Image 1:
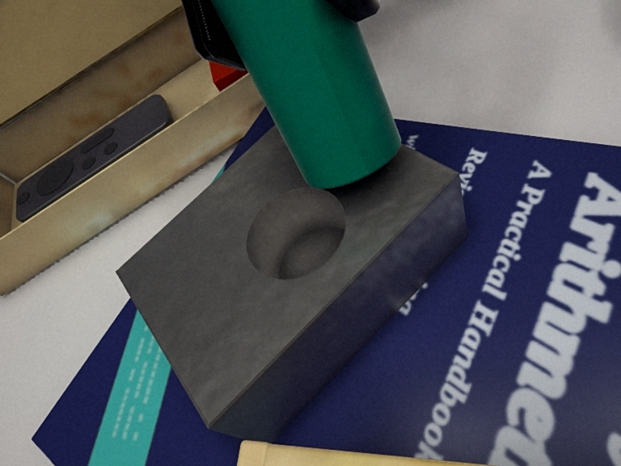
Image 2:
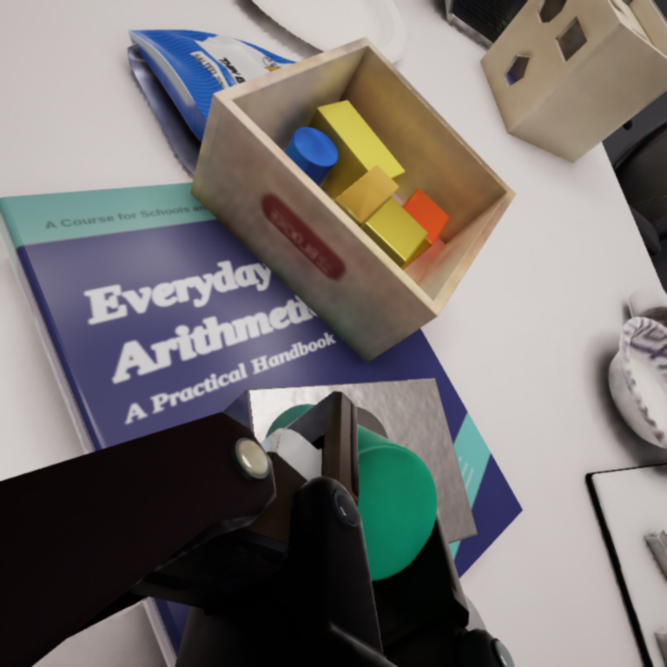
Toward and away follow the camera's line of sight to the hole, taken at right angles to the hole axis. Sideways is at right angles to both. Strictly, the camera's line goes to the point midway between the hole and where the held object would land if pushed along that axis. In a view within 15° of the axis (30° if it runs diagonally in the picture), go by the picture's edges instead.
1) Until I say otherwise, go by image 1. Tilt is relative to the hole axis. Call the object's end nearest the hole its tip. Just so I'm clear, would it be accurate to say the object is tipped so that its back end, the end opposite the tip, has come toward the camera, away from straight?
No
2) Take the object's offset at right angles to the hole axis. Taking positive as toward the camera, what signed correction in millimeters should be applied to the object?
+6.0 mm
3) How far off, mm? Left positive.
-25.0 mm
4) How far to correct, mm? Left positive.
25.0 mm
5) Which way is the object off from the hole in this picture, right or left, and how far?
Right, 25.0 mm
